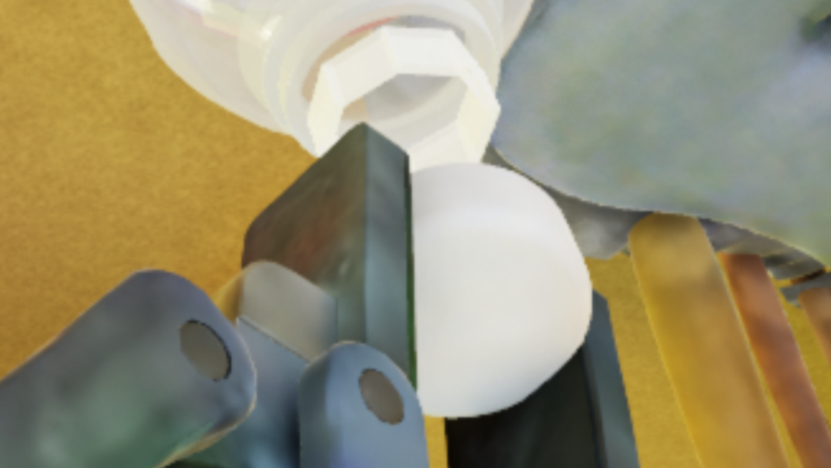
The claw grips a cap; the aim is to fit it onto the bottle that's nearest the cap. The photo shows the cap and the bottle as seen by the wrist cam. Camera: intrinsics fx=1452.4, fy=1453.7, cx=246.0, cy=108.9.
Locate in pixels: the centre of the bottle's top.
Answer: (409, 133)
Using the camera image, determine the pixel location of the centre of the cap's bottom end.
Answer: (450, 268)
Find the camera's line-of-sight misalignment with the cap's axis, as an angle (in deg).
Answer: 35 deg
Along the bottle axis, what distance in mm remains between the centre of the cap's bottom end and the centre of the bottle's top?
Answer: 18.8 mm
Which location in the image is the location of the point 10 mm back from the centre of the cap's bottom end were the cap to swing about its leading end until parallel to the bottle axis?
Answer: (474, 335)
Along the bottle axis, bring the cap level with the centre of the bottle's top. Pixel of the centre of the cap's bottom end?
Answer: (410, 157)
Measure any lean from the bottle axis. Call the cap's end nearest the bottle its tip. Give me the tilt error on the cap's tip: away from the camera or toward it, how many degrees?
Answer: Away from the camera, 15°
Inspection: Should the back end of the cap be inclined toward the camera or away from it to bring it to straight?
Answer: The back end should be inclined 15° away from the camera.
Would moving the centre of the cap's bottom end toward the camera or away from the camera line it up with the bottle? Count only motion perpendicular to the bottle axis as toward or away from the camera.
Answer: toward
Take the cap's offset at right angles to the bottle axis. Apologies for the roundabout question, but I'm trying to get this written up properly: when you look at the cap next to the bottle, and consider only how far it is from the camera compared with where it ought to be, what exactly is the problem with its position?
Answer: It's too far from the camera
